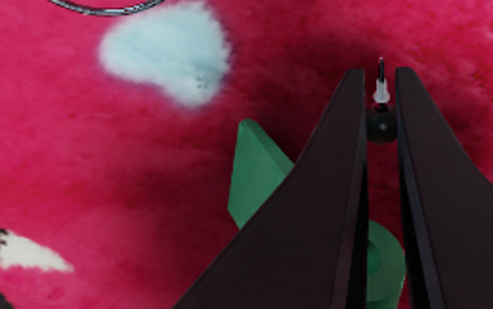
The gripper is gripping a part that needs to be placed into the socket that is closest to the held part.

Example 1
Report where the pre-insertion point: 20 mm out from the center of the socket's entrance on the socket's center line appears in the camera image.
(375, 175)
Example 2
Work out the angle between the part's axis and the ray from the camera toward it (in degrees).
48 deg
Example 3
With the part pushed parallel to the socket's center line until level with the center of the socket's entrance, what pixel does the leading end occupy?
(355, 254)
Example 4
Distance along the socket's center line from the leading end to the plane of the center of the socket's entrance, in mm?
28.1 mm
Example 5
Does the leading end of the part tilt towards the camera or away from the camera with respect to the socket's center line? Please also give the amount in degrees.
away, 5 deg
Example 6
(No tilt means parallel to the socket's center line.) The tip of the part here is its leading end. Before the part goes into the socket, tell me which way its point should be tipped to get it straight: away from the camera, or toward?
Toward
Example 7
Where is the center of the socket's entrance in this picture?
(357, 255)
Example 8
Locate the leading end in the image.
(381, 139)
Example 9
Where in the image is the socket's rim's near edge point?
(352, 276)
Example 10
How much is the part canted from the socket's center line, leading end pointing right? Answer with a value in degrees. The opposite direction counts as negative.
10
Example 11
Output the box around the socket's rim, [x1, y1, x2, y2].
[333, 235, 381, 277]
